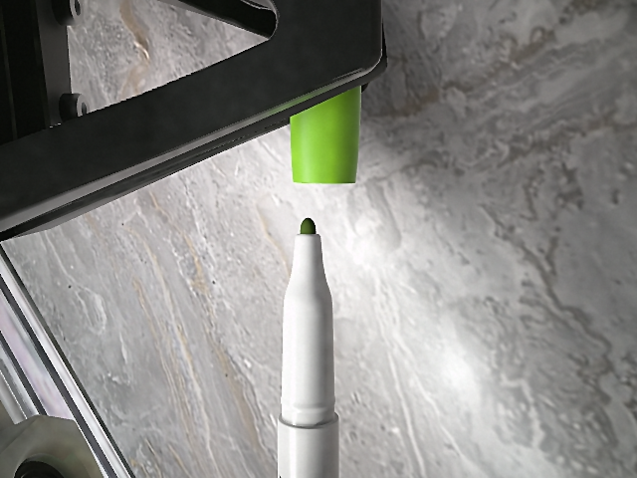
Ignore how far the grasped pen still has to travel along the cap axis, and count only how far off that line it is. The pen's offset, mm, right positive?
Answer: -2.6 mm

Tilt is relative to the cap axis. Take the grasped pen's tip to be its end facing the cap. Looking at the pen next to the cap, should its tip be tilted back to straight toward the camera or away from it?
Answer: Its tip should be tilted back toward the camera.

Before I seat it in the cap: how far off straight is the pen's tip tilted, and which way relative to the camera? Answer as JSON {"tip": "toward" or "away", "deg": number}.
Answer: {"tip": "away", "deg": 5}
